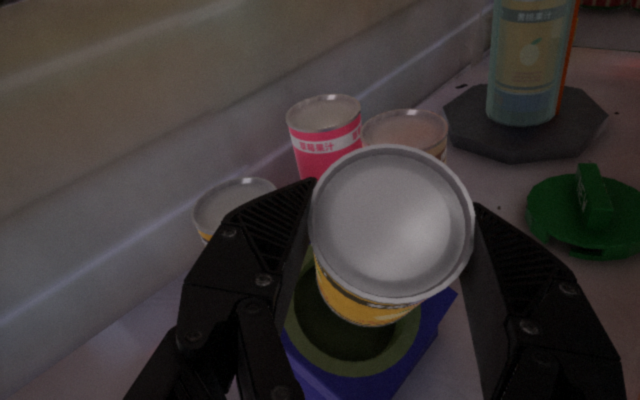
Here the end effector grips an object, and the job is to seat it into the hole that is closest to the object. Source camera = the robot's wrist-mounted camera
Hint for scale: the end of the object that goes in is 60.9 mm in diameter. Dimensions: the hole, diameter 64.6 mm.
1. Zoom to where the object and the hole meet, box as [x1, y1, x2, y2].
[250, 70, 580, 400]
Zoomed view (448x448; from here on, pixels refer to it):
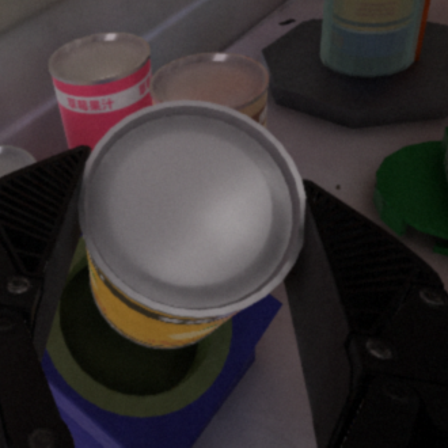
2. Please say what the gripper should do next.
Swing the object's rear end 8.8° right and 5.6° up in the image, pivoting on its leading end. Shift the object 10 mm left and 15 mm down in the image. Then guide it straight in.
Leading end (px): (162, 273)
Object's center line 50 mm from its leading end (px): (175, 242)
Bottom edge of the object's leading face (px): (166, 349)
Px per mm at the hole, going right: 2.4
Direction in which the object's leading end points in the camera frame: [0.02, 0.36, 0.93]
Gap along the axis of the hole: 6 mm
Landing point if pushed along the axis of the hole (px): (159, 277)
